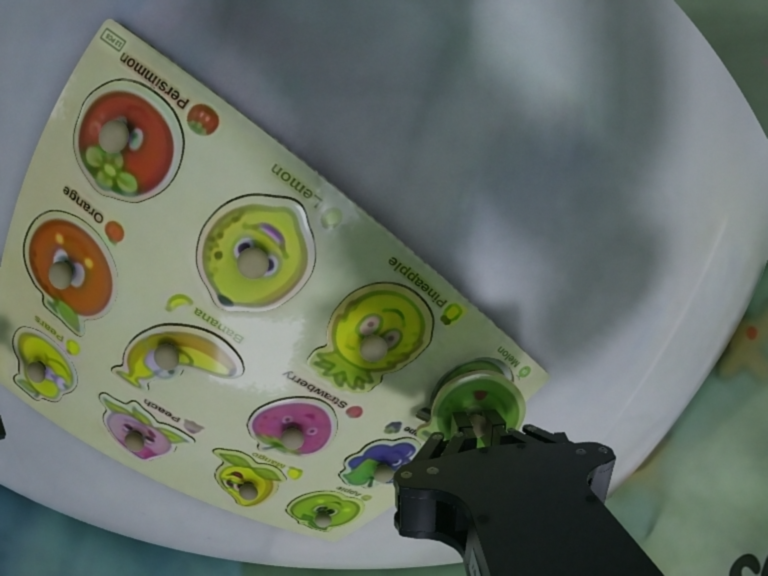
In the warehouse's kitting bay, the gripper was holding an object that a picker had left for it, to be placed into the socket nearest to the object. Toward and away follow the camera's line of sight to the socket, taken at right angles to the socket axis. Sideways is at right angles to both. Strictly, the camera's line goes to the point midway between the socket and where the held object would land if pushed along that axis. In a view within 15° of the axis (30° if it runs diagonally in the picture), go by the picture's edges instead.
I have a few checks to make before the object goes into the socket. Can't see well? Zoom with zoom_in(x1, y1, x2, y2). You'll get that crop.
zoom_in(350, 300, 560, 510)
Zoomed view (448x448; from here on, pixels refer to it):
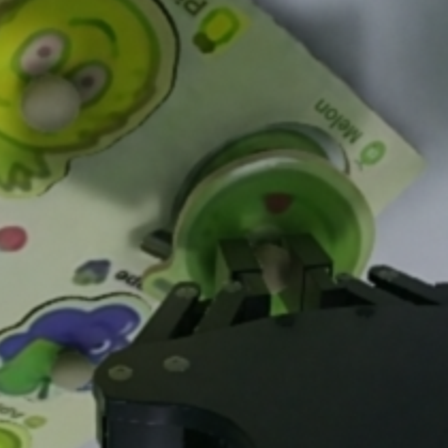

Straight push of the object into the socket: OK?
Not yet. Swing the object's tail end 4 deg right and 17 deg to the far side, pivoting on its leading end. Shift the object 3.0 mm right and 3.5 mm to the far side. Then guide it straight in.
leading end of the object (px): [257, 258]
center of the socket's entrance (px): [248, 216]
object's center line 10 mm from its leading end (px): [265, 280]
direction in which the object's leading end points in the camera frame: [0.01, -0.23, 0.97]
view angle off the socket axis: 50 deg
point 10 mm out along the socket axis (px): [261, 241]
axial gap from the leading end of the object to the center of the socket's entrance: 17.3 mm
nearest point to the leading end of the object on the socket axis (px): [271, 260]
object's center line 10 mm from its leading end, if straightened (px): [272, 286]
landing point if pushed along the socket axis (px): [234, 214]
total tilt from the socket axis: 17 deg
